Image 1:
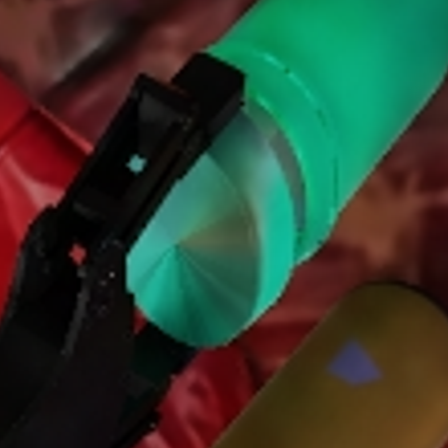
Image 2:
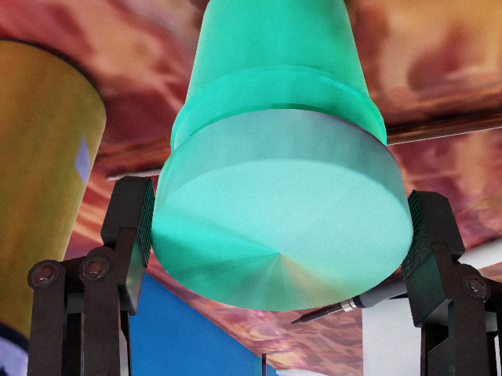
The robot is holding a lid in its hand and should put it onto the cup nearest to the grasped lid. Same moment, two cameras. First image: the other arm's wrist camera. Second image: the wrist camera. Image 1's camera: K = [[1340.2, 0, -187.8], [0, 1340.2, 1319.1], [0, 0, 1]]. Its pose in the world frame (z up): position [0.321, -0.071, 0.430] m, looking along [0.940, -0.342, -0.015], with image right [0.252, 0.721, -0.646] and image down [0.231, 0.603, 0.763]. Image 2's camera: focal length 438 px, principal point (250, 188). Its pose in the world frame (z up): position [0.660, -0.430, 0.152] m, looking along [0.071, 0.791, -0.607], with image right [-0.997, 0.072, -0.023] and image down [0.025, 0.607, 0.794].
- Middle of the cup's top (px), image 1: (231, 187)
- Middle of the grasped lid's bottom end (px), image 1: (210, 208)
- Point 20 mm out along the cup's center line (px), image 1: (189, 235)
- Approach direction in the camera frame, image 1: [0.65, -0.76, 0.01]
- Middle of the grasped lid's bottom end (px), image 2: (278, 205)
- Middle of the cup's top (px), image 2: (277, 181)
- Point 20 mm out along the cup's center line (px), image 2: (278, 241)
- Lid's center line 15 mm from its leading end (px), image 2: (280, 251)
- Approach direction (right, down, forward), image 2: [0.02, -0.79, 0.61]
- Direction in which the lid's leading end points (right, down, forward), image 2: [0.02, -0.74, 0.67]
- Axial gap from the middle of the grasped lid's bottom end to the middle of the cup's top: 9 mm
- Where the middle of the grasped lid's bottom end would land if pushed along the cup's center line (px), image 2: (278, 179)
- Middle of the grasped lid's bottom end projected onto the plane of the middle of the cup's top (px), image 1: (229, 186)
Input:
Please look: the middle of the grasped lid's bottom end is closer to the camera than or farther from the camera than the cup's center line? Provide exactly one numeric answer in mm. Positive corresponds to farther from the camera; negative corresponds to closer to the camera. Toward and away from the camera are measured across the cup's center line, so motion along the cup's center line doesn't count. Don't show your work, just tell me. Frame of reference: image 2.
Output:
-1
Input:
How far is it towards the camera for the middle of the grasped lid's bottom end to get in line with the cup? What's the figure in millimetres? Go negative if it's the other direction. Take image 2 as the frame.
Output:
-1
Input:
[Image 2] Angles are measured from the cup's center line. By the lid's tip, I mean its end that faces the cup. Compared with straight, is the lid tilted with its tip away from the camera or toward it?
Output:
It's tilted with its tip away from the camera.
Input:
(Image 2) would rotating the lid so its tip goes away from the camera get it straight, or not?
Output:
no
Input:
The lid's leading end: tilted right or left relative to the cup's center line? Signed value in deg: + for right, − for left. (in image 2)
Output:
-1
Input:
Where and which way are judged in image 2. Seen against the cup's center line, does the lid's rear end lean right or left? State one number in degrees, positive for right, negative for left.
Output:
1
